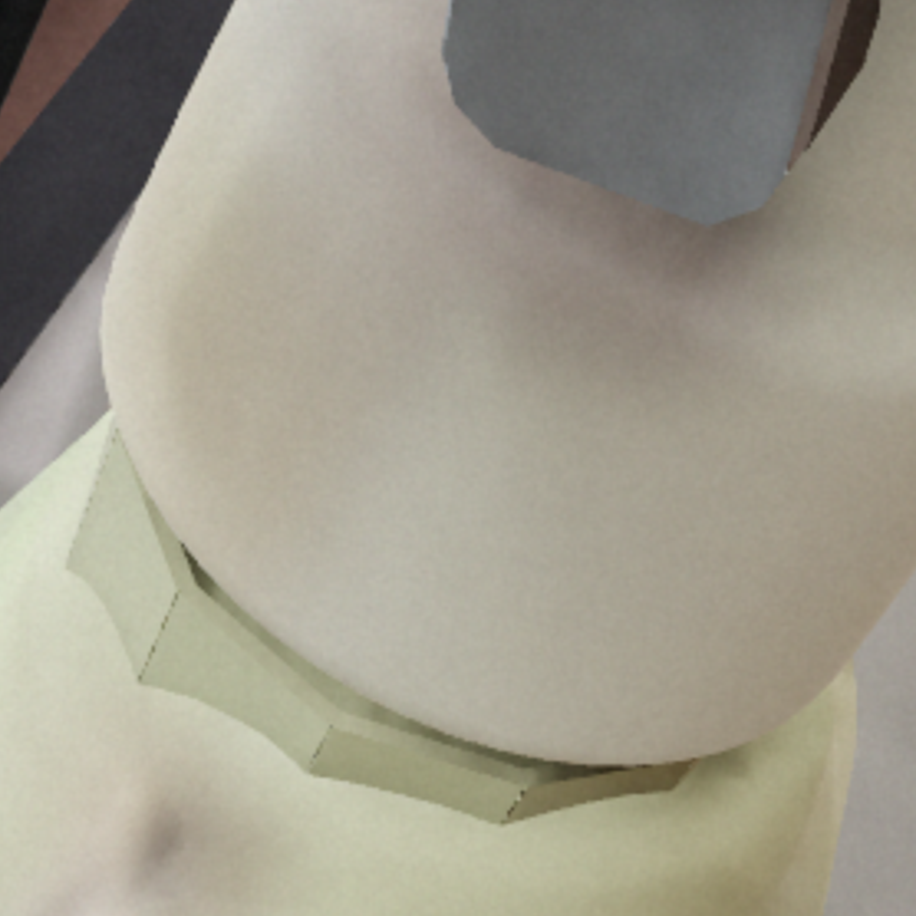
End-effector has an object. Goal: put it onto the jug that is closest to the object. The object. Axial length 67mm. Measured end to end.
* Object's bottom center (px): [500, 436]
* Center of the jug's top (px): [479, 477]
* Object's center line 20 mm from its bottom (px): [618, 235]
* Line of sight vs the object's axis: 49 degrees
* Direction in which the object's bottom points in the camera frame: [-0.44, 0.63, 0.64]
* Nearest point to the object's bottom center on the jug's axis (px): [500, 439]
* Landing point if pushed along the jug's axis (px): [479, 474]
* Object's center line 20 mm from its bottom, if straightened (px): [605, 245]

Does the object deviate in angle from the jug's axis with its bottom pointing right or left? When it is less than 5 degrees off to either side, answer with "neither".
neither

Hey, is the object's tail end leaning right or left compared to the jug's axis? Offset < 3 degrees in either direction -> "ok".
ok

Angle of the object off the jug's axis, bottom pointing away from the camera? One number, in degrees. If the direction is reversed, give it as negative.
-4

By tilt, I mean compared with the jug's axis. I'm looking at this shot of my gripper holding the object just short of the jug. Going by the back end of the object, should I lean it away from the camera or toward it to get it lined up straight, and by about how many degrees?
Toward the camera, 4°

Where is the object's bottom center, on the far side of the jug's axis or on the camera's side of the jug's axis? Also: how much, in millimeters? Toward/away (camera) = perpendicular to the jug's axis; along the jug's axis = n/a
Far side, 0.2 mm
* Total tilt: 5 degrees
